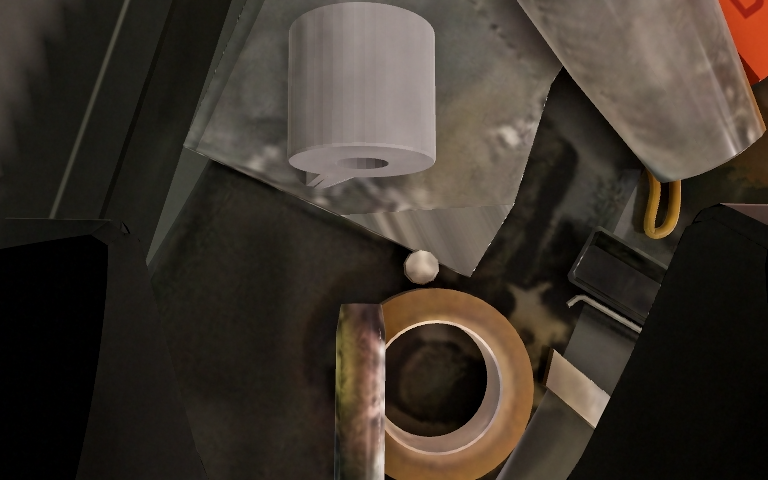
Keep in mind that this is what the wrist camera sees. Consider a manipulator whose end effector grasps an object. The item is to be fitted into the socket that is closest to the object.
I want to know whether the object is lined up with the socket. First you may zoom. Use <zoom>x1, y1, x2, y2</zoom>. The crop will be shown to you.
<zoom>80, 10, 550, 480</zoom>
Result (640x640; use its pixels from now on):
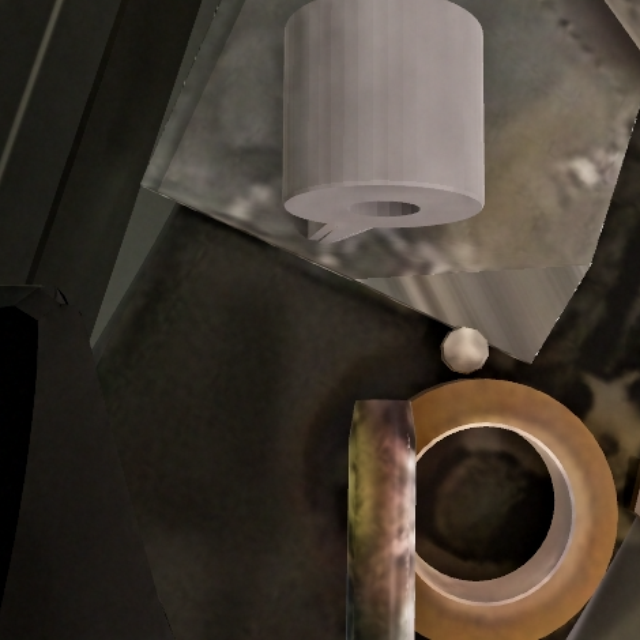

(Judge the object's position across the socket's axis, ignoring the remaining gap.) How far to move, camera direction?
2.7 mm toward the camera.

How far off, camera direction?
2.7 mm too far from the camera.

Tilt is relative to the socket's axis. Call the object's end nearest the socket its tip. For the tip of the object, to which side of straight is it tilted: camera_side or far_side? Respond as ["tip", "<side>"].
["tip", "far_side"]

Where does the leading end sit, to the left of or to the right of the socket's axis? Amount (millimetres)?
left, 0.1 mm

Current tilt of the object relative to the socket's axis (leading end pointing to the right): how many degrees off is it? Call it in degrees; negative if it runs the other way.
0.6
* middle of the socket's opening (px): [383, 209]
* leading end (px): [383, 401]
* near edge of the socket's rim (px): [383, 200]
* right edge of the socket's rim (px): [420, 209]
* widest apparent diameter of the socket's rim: 73 px
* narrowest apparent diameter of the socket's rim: 16 px
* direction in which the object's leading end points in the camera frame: [0.01, -0.99, 0.17]
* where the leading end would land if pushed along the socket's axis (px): [383, 212]
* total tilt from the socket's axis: 5.2°
